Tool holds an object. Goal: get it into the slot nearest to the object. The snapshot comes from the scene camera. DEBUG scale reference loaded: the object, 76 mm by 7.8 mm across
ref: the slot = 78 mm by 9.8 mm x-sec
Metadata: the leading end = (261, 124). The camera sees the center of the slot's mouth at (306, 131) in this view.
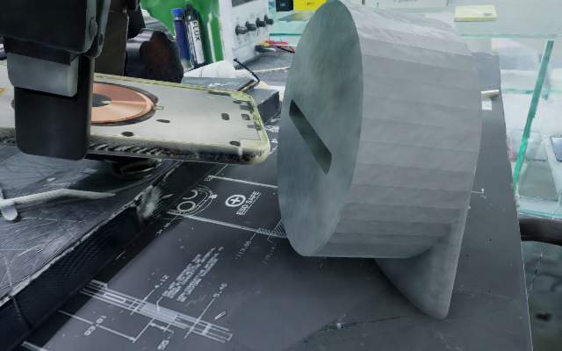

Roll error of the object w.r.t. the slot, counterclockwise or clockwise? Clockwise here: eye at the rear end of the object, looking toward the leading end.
Clockwise
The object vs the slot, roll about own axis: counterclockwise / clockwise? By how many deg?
1.9° clockwise
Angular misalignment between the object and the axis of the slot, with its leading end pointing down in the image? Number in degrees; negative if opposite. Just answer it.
0.1
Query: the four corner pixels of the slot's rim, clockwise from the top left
(291, 98), (332, 155), (327, 177), (288, 114)
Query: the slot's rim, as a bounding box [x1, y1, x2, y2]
[288, 98, 332, 177]
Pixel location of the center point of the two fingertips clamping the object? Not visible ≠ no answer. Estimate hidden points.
(80, 130)
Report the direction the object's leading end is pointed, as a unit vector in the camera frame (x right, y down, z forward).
[0.97, 0.07, 0.25]
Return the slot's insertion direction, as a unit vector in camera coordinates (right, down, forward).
[0.97, 0.07, 0.25]
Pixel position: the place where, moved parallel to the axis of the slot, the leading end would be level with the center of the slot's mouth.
(305, 129)
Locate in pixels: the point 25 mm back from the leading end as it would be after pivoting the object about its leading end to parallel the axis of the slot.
(208, 118)
